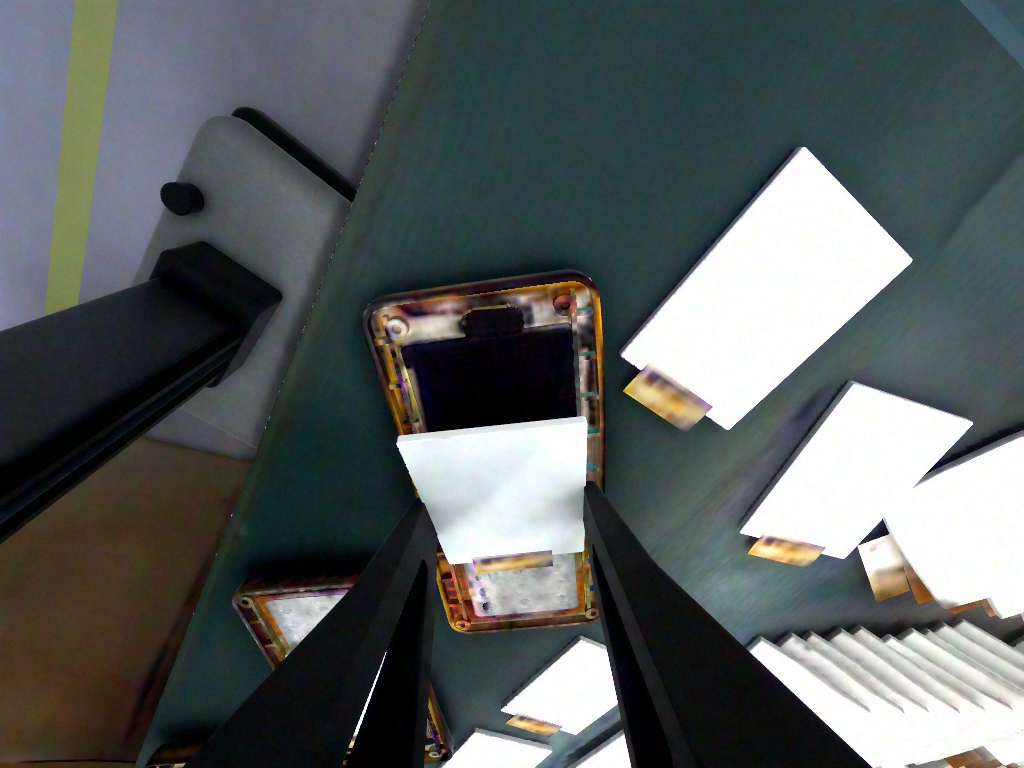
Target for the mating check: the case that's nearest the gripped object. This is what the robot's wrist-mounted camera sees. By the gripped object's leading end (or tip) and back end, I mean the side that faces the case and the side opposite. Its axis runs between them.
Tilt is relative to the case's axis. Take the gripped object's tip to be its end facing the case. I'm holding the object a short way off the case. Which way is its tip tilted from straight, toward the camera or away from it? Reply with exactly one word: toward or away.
toward

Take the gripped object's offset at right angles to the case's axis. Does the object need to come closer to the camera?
No.

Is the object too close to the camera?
Yes.

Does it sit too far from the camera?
No.

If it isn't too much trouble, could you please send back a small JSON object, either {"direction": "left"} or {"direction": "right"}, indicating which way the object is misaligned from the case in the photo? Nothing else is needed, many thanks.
{"direction": "left"}
